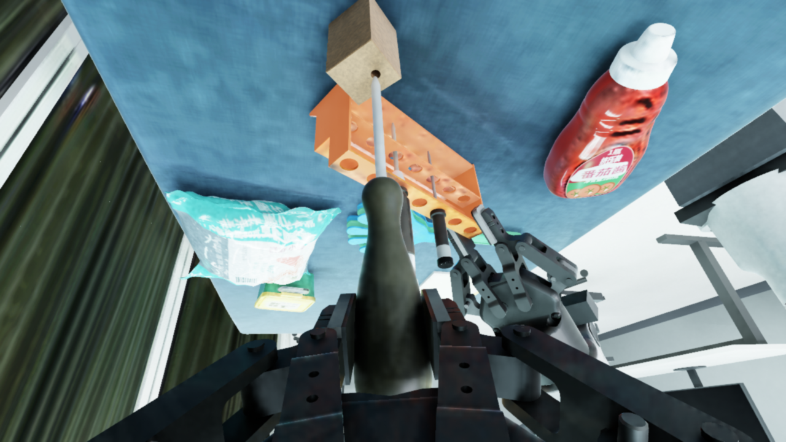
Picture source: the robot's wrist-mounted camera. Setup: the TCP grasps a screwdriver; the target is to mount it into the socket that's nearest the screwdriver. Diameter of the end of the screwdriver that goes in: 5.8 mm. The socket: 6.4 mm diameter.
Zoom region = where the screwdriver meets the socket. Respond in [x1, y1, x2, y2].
[340, 40, 440, 140]
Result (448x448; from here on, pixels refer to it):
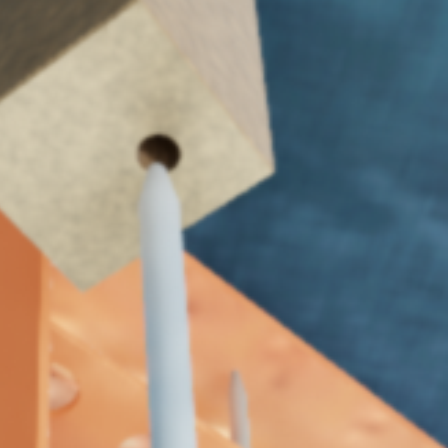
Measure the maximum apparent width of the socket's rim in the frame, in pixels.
45 px
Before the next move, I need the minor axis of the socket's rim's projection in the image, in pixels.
39 px
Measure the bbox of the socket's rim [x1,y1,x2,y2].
[136, 134, 180, 173]
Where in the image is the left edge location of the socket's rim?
[135, 155]
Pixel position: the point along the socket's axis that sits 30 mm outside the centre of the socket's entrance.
[166, 297]
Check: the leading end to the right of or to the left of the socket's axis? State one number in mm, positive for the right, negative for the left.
-0.4
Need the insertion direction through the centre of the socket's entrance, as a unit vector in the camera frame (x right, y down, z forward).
[-0.06, -0.85, 0.52]
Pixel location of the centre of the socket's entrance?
[158, 154]
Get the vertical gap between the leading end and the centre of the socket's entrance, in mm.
4.0 mm
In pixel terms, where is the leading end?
[156, 170]
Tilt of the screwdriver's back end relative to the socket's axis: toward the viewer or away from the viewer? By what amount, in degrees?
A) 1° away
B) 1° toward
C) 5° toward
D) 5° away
D
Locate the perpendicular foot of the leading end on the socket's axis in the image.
[159, 172]
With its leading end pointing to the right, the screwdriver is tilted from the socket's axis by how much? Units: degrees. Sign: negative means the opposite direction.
0
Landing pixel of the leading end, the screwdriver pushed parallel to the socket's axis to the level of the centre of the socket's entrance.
[155, 152]
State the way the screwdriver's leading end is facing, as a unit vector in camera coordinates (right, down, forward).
[-0.07, -0.89, 0.45]
